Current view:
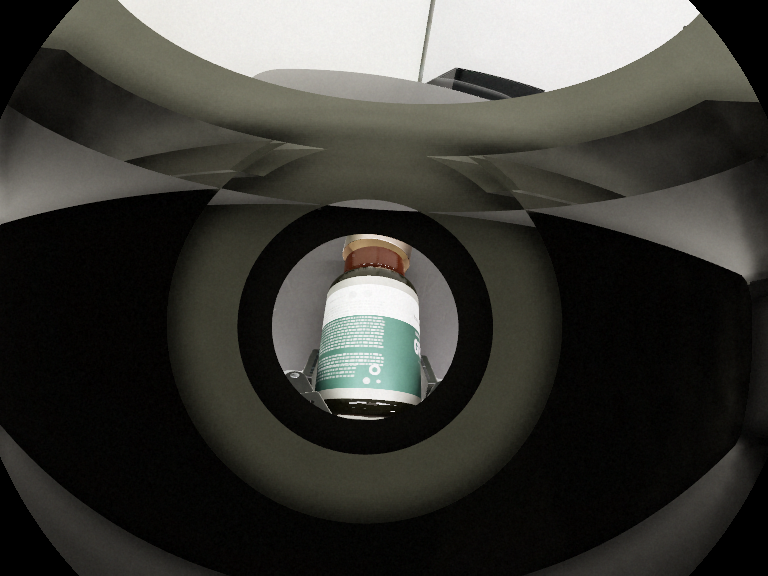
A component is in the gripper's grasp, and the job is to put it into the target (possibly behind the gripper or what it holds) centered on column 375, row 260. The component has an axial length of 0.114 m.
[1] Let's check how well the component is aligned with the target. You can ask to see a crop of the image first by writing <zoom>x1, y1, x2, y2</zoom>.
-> <zoom>240, 130, 560, 450</zoom>
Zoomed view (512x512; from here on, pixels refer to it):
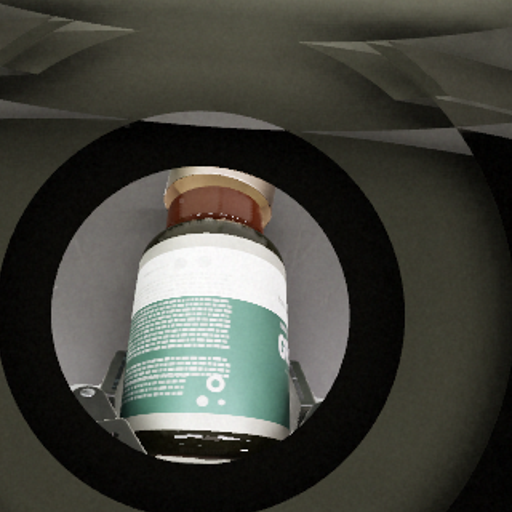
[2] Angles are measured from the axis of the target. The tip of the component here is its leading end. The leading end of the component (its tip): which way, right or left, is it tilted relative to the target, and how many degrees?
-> Left, 6°
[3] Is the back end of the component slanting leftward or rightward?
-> It slants rightward.
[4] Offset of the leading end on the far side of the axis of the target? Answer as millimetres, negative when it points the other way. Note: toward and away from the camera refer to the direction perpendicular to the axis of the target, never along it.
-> 0
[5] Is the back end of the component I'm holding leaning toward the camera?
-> Yes.
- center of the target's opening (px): (217, 208)
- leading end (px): (215, 218)
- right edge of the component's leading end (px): (262, 223)
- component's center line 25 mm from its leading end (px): (212, 262)
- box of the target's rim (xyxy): [165, 173, 270, 237]
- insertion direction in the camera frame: [0.15, -0.85, 0.50]
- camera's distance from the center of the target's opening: 22.3 cm
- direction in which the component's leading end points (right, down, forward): [0.03, -0.83, 0.56]
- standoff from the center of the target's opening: 6 mm
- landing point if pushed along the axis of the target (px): (217, 208)
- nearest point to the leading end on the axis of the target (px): (215, 218)
